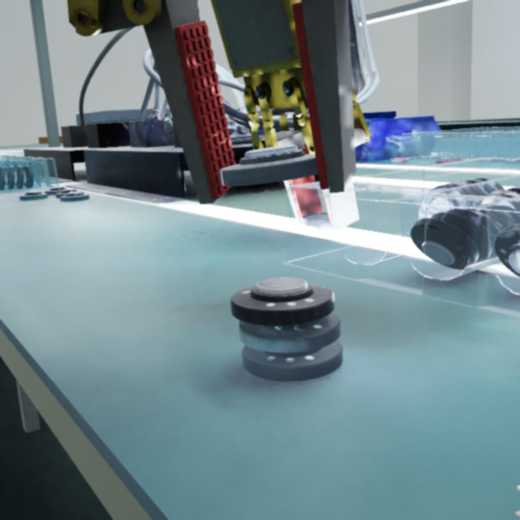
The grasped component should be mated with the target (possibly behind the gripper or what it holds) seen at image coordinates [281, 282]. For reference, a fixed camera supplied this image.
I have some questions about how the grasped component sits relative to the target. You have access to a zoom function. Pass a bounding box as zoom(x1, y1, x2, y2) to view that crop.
zoom(180, 140, 380, 340)
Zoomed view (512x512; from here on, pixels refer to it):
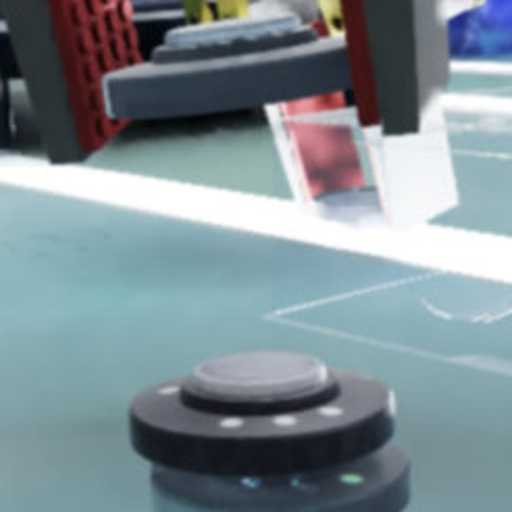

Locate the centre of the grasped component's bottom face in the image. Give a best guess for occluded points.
(241, 96)

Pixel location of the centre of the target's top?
(258, 365)

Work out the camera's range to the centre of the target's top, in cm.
21.5 cm

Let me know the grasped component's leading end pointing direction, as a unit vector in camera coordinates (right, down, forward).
[0.14, 0.97, 0.21]

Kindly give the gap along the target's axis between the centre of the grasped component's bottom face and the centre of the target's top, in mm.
36.2 mm

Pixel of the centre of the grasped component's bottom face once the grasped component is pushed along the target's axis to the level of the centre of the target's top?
(254, 360)

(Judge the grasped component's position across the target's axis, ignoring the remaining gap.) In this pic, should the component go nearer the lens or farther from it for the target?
Nearer

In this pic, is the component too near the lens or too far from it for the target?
Too far

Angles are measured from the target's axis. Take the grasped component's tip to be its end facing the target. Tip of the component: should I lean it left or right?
Left.

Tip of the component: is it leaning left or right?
Right.
